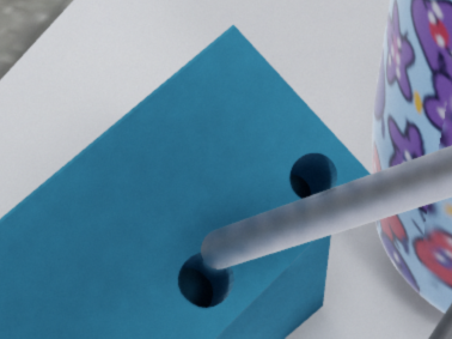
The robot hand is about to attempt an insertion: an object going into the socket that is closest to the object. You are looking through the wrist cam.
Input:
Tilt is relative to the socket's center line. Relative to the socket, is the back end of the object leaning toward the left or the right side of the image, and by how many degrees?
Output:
Toward the right side, 13.2 degrees
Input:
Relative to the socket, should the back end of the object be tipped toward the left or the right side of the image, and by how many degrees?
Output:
Toward the left side, 13.2 degrees
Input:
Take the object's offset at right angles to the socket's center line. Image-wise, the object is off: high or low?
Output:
High
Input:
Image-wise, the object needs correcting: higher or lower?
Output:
Lower
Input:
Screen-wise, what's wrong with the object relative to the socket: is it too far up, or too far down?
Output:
It's too far up on the screen.
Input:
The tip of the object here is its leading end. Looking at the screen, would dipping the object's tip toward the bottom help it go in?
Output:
No
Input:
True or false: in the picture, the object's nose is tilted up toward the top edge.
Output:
False
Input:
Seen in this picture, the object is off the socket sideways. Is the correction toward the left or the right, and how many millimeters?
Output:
Toward the right, 2.4 mm
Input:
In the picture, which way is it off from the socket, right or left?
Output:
left
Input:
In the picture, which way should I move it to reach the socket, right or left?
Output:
right
